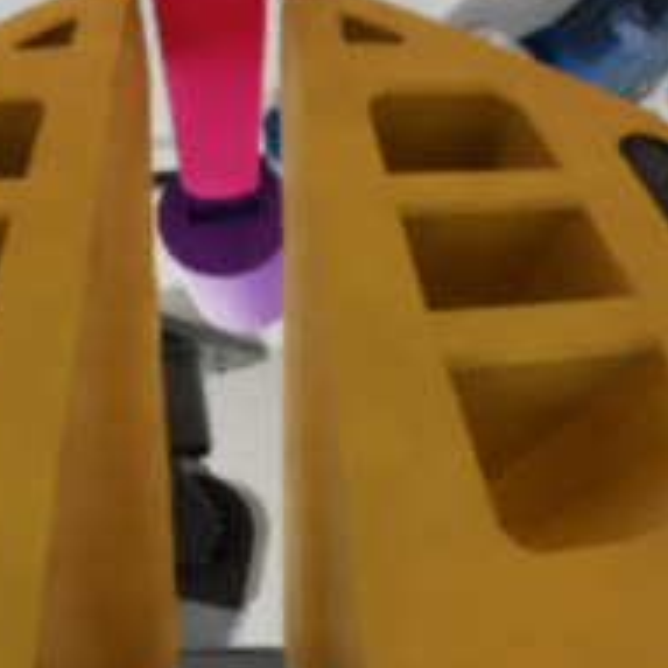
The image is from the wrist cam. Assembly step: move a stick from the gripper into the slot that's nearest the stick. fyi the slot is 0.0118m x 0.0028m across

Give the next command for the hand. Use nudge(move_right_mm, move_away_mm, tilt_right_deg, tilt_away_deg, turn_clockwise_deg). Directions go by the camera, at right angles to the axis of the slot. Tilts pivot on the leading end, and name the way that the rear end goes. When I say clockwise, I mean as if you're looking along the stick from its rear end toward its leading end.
nudge(-0.4, 1.9, -5, 2, -6)
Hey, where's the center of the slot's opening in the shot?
(223, 212)
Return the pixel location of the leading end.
(220, 195)
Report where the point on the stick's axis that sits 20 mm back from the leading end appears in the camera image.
(217, 131)
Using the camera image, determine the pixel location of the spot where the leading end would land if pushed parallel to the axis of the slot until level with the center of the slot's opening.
(228, 222)
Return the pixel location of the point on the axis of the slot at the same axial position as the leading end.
(214, 184)
